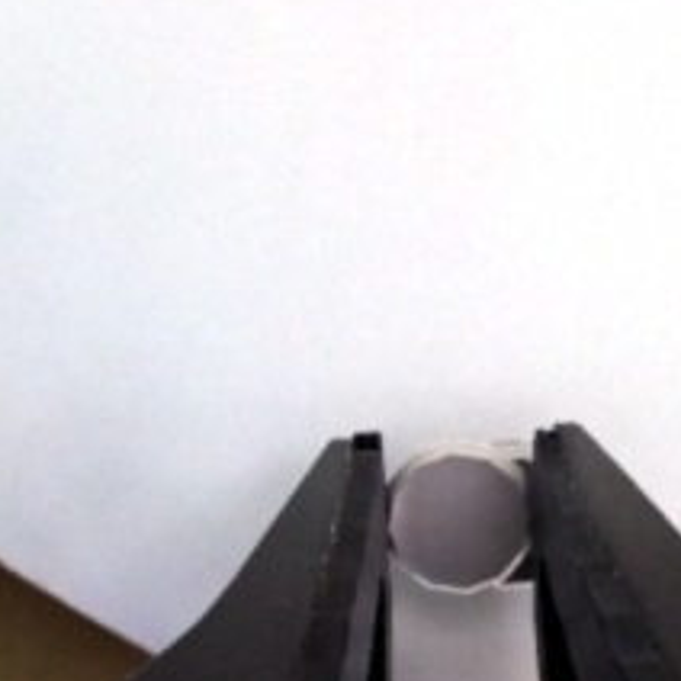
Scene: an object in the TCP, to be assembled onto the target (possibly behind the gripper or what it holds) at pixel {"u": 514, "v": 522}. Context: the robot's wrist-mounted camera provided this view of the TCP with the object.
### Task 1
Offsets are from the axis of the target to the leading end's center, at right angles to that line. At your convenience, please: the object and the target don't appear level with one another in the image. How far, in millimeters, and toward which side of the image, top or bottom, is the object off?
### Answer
Toward the top, 2 mm
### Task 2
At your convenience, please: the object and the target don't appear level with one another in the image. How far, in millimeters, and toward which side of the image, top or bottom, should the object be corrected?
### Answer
Toward the bottom, 2 mm
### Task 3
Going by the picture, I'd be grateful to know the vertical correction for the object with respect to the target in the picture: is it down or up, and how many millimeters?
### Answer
Down, 2 mm
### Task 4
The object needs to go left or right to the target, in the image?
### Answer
Right
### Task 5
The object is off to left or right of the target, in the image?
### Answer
Left
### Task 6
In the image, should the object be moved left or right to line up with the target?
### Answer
Right
